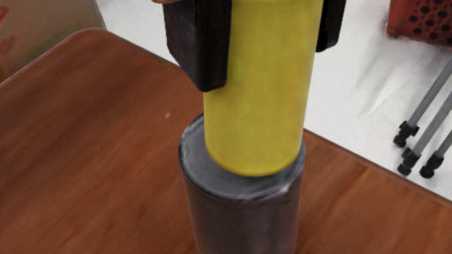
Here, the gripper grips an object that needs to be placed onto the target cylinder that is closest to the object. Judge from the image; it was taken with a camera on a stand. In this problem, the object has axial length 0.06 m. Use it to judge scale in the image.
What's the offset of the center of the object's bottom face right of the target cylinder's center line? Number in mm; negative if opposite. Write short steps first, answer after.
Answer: Bottom at (252, 141), target cylinder at (241, 145)
Gap along the axis ≈ 12.1 mm
Pushed straight on, it lands at (253, 165)
Its miss has a component of 11.0 px right
Scale that way ≈ 3.0 px/mm
Offset = 11.0 / 3.0 = 3.7 mm
Final answer: 3.7
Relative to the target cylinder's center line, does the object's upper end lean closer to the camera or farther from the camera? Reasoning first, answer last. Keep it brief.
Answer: If it were straight, the object would be seen about 40° from end-on
It's seen about 44° from end-on
Its upper end leans 44 - 40 = 4° farther from the camera, so its bottom points closer to the camera
Final answer: farther
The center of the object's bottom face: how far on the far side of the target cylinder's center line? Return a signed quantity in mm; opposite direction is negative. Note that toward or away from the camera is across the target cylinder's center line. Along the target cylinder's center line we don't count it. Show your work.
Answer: Bottom at (252, 141), target cylinder at (241, 145)
Gap along the axis ≈ 12.1 mm
Pushed straight on, it lands at (253, 165)
Its miss has a component of 19.6 px closer to the camera
Scale that way ≈ 2.34 px/mm
Offset = 19.6 / 2.34 = 8.4 mm
Final answer: -8.4
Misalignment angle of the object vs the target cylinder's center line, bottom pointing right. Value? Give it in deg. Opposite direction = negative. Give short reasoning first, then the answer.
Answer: Bottom at (252, 141)
30 mm back along its center line: (257, 64)
If it were straight, that would be at (250, 68)
The difference has a component of 6.5 px right
At about 3.73 px/mm, that's 6.5 / 3.73 = 1.7 mm
Its upper end leans asin(1.7 / 30) = 3° that way, so its bottom points left
Final answer: -3
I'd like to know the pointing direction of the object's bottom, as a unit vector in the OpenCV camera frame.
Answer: [-0.01, 0.71, 0.70]
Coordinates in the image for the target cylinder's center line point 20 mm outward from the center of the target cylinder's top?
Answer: (239, 104)
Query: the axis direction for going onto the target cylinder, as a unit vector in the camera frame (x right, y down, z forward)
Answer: [0.05, 0.67, 0.74]
